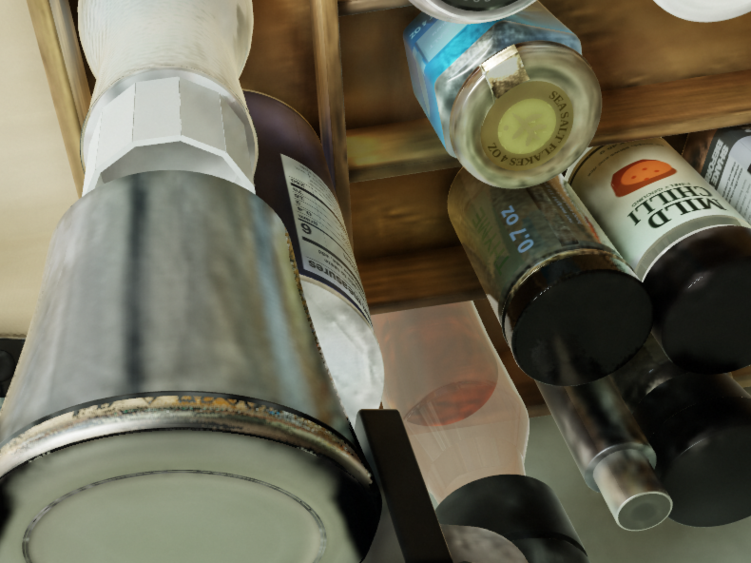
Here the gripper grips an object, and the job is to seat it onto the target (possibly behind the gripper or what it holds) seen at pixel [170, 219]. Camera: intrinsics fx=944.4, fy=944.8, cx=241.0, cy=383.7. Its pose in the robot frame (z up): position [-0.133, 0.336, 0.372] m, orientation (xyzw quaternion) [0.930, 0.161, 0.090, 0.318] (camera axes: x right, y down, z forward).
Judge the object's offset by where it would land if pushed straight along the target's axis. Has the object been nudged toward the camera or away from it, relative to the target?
Toward it
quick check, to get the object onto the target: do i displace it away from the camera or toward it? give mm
away from the camera, 11.1 mm
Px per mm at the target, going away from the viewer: 3.8
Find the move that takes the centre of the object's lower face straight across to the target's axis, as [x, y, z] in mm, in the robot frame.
[3.5, -10.5, 0.0]
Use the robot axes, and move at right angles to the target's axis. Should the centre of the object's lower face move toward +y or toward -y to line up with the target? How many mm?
-y, 10.5 mm
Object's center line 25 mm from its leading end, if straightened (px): (172, 341)
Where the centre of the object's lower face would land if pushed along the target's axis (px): (170, 175)
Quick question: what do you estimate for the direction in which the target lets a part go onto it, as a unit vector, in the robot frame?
[0.00, 0.00, -1.00]
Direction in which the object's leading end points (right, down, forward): [-0.06, -0.79, 0.61]
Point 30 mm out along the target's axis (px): (171, 288)
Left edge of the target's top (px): (81, 219)
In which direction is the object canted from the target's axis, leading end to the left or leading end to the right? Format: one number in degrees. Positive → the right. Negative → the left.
0
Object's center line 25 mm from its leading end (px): (173, 365)
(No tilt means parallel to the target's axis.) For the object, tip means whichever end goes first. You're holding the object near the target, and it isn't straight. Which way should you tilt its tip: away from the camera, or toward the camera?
away
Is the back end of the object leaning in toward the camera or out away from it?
away
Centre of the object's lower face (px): (171, 265)
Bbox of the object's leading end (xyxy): [47, 169, 293, 344]
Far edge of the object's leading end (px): (172, 345)
